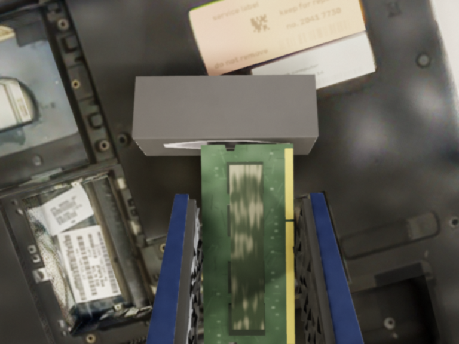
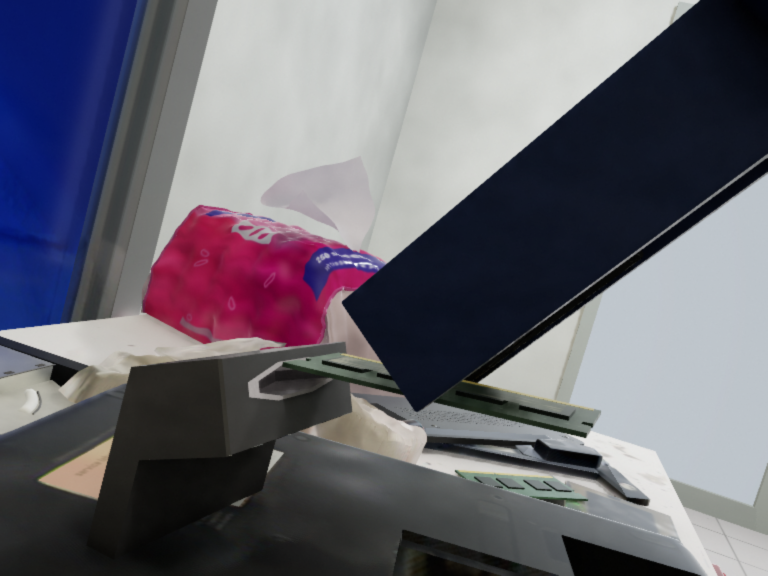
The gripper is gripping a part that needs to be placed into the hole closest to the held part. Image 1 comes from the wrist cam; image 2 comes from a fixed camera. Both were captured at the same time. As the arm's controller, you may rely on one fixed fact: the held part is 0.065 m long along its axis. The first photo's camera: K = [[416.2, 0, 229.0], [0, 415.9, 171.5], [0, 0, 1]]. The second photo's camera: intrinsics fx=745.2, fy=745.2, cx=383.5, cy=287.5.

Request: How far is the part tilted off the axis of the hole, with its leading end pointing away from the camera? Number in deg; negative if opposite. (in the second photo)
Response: -1
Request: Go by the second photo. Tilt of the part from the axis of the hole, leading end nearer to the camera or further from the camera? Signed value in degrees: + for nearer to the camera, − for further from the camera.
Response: 1
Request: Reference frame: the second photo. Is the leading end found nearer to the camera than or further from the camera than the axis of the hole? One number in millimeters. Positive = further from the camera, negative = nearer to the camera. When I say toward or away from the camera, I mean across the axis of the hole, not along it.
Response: 6.3
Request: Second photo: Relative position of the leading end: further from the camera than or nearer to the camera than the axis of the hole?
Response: Further
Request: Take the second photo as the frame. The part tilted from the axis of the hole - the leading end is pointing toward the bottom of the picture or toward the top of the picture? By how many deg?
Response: 16° up
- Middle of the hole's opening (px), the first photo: (226, 144)
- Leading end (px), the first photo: (246, 144)
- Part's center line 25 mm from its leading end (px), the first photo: (247, 223)
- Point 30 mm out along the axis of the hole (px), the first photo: (226, 237)
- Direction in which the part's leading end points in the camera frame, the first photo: [-0.01, -1.00, -0.03]
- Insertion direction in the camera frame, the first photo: [0.00, -0.97, 0.25]
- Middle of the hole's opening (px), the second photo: (296, 377)
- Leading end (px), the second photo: (312, 359)
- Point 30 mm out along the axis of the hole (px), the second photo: (421, 367)
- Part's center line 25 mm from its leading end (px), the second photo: (411, 381)
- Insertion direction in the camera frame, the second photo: [-0.92, 0.11, 0.37]
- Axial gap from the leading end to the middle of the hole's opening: 1.1 mm
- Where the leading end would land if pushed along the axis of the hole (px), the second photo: (308, 359)
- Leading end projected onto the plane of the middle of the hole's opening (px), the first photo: (246, 141)
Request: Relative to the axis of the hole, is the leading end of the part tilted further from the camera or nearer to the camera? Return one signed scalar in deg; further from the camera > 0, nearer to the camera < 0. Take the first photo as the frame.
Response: -16
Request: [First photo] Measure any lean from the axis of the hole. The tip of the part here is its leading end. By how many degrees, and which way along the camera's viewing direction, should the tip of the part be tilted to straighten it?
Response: 16° away from the camera
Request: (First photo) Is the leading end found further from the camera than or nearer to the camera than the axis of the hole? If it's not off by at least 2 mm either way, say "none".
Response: Nearer
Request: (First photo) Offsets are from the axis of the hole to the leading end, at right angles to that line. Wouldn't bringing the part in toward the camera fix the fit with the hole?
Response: No
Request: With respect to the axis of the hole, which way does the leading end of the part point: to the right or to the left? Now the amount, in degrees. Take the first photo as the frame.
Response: 0°
